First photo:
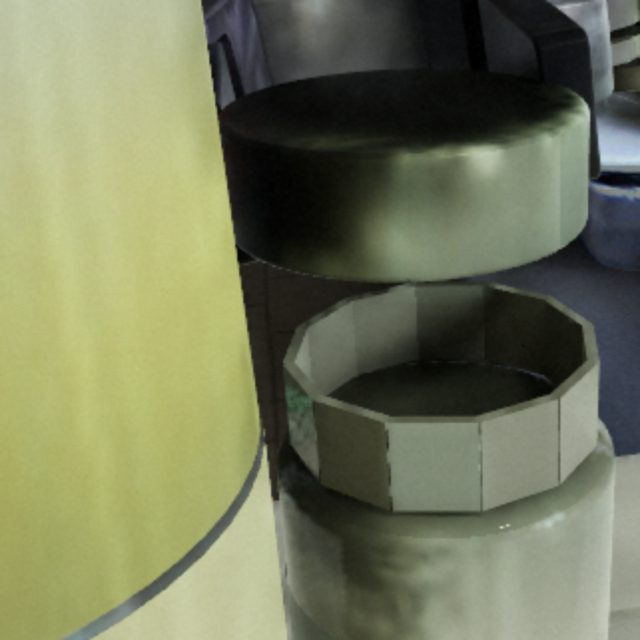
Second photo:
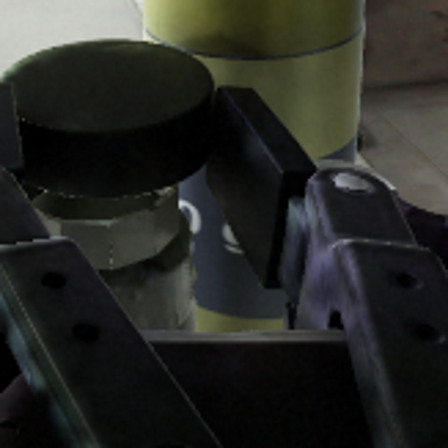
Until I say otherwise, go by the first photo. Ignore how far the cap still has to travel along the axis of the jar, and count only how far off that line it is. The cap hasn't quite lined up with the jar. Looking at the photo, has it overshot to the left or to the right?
It has overshot to the left.
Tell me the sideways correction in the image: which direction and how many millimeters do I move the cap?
Right, 3 mm
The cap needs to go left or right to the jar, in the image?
Right
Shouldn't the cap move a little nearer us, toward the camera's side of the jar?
Yes
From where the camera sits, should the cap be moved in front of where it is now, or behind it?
in front
